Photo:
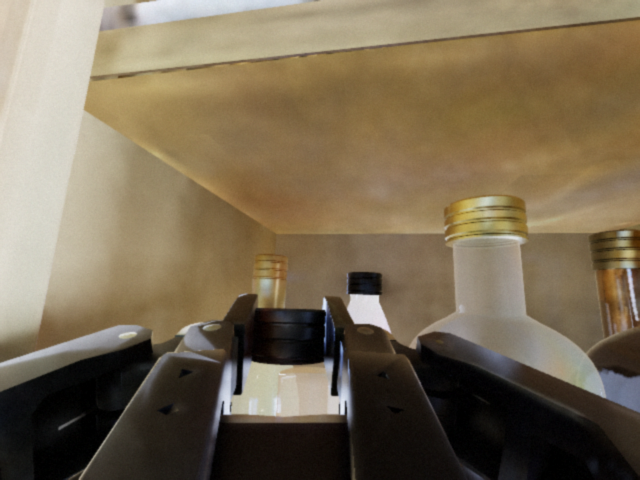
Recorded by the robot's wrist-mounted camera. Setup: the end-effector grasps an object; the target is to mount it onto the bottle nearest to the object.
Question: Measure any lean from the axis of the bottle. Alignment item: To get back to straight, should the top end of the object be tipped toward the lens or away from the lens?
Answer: The top end should be tipped 4° toward the lens.
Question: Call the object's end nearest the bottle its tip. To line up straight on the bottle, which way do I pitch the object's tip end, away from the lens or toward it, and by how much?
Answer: Away from the lens, 4°
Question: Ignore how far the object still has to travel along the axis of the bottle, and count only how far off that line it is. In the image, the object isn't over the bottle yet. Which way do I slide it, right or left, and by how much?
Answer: Right, 9.2 mm
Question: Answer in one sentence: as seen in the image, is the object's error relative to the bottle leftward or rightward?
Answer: Its error is leftward.
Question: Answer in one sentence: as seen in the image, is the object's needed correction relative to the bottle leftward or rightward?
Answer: Its needed correction is rightward.
